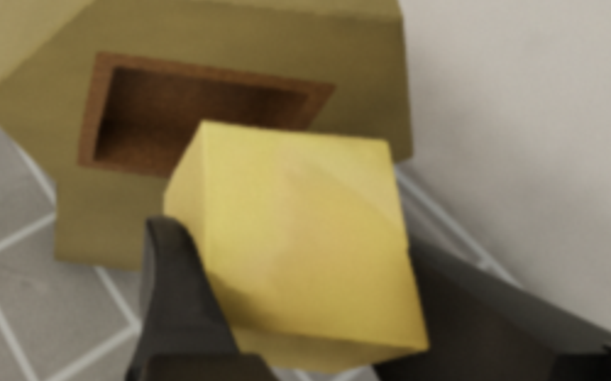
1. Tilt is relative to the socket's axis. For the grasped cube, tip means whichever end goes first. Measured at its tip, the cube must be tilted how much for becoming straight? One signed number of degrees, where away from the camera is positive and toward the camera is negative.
+4°
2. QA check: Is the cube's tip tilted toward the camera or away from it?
The tip is tilted 4° toward the camera.
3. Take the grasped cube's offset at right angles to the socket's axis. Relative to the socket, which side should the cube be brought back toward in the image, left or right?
Left
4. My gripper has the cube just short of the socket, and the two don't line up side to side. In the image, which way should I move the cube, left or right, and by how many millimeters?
Left, 14.5 mm
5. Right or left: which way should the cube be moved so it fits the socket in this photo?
left
